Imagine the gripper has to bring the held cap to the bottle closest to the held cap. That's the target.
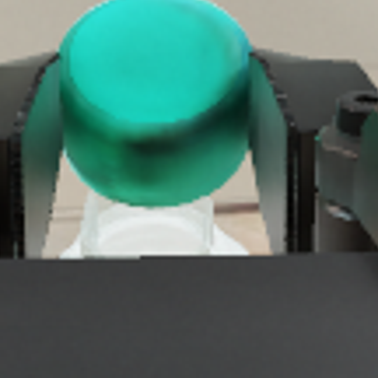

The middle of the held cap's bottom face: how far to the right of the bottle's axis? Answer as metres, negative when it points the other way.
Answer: +0.0020

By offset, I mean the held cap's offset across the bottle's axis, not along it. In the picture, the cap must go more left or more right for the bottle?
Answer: More left

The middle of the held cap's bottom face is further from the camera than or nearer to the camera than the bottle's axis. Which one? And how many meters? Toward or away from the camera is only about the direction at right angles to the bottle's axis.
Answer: Nearer, 0.0028 m

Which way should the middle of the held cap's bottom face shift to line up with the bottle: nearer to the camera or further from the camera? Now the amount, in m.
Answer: Further, 0.0028 m

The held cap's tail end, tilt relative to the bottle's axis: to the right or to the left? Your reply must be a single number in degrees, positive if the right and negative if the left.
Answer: 0

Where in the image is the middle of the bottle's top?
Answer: (147, 219)

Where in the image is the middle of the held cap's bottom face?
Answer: (156, 127)

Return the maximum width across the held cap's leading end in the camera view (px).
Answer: 191 px

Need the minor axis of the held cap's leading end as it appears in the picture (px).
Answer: 152 px

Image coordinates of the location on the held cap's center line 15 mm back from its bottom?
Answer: (155, 66)

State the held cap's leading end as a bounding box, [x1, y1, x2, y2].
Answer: [60, 57, 251, 209]

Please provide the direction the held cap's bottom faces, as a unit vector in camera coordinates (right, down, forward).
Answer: [-0.04, 0.73, 0.68]

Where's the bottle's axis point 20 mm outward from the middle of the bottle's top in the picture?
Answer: (144, 151)

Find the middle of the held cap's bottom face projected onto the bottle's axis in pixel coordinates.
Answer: (143, 114)

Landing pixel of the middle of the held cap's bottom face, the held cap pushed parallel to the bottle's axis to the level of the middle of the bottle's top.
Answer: (159, 232)
